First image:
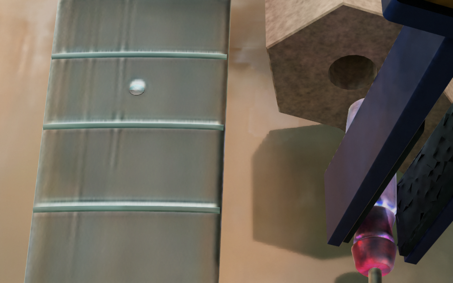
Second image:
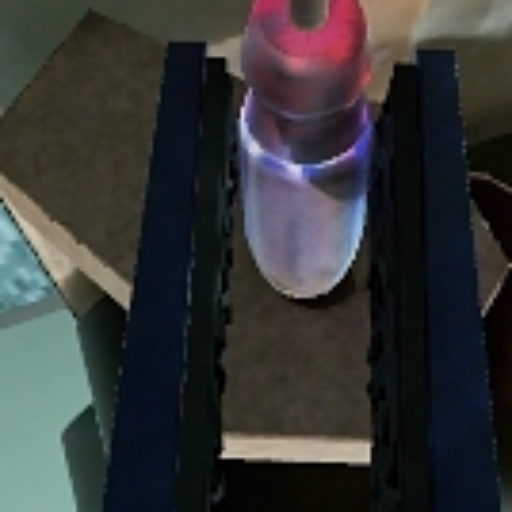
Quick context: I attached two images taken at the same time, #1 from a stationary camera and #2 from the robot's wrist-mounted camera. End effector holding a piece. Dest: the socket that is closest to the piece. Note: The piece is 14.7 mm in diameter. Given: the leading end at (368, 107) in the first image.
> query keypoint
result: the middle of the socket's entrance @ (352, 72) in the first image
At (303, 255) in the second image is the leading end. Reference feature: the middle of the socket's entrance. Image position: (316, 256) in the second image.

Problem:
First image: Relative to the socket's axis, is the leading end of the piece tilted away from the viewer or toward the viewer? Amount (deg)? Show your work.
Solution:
If it were straight, the piece would be seen about 46° from end-on
It's seen about 54° from end-on
Its back end leans 54 - 46 = 8° away from the viewer, so its leading end points toward the viewer
Answer: toward, 8°
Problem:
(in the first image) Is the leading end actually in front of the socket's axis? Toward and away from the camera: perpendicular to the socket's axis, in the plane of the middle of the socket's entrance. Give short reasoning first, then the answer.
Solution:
The first image: leading end at (368, 107), socket at (352, 72)
The second image: leading end at (303, 255), socket at (316, 256)
Let g be the gap along the axis, d the offset away from the first image's camera, and s the offset to the right in the first image
s ≈ 4.1 mm
In the first image it looks 11.0 mm out along the axis: 0.7 g + 0.71 d = 11.0
In the second image it looks -1.7 mm across the axis (right is positive): -0.57 d - 0.82 s = -1.7
Solving: g = 18.7 mm, d = -2.9 mm
Answer: yes
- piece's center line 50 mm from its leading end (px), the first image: (374, 249)
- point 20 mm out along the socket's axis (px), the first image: (356, 118)
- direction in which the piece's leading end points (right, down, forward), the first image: [0.03, -0.82, 0.57]
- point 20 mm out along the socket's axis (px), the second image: (322, 219)
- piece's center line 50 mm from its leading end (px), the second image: (307, 56)
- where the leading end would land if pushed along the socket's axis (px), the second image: (300, 285)
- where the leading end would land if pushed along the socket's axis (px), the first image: (364, 64)
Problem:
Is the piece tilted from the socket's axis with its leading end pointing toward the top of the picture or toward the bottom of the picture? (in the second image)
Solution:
down
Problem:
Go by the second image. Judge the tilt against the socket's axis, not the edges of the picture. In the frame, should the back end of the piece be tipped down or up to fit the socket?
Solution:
down
